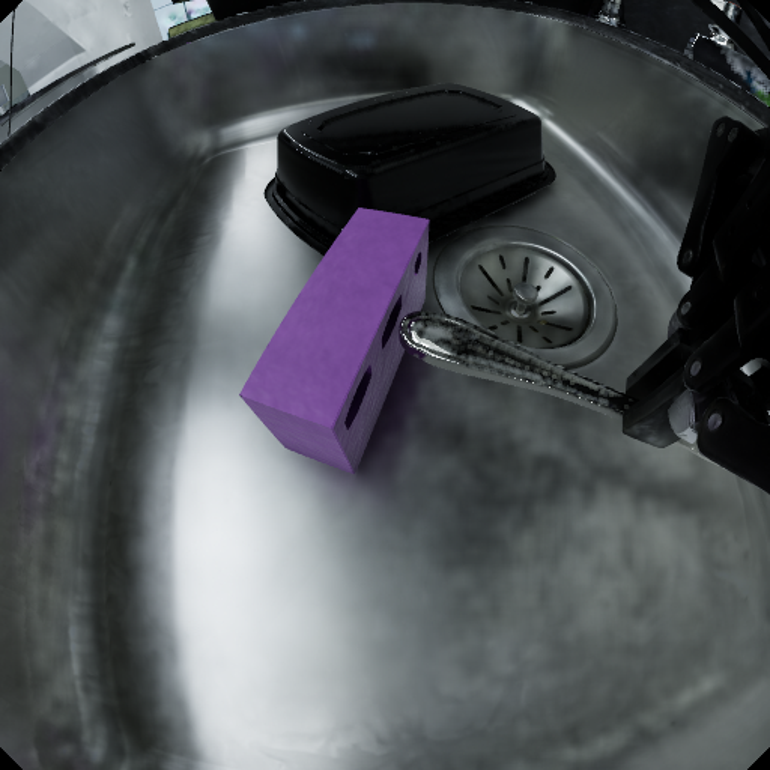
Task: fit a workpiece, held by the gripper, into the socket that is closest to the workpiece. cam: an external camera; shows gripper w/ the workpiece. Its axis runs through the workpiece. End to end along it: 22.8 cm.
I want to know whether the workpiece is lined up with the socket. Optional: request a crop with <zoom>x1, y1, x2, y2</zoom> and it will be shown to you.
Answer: <zoom>340, 220, 600, 480</zoom>
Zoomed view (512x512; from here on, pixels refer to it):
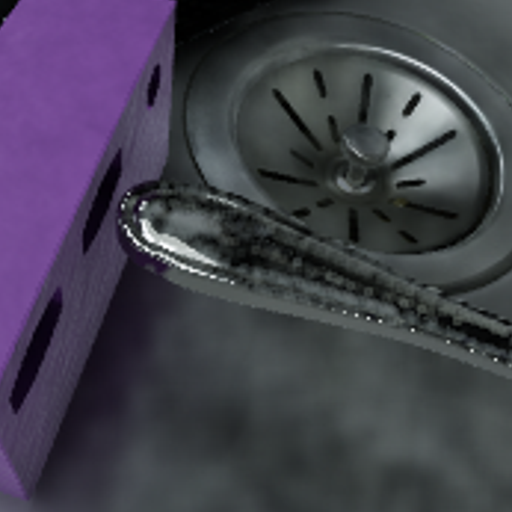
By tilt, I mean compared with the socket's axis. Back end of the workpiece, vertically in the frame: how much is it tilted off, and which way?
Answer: 3°, down
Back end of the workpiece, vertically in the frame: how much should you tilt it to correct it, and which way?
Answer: 3°, up
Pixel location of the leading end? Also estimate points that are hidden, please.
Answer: (119, 209)
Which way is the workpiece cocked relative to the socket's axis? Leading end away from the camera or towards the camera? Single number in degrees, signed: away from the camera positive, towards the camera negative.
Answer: 1
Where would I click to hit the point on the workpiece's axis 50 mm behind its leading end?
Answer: (372, 296)
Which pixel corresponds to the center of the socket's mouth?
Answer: (103, 199)
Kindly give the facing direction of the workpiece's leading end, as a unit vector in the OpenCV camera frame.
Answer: [-0.92, -0.33, 0.21]
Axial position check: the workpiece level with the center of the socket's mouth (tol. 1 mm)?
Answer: no
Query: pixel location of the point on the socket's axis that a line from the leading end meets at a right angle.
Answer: (120, 204)
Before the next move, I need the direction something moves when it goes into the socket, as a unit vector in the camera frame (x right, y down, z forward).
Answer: [-0.94, -0.28, 0.20]
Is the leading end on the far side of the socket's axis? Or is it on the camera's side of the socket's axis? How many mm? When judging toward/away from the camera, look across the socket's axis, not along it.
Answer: Unclear from this view: probably between 8 mm to the camera's side and 3 mm to the far side. I'd look again from closer, or from another side.
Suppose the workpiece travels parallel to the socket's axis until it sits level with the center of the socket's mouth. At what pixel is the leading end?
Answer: (102, 204)
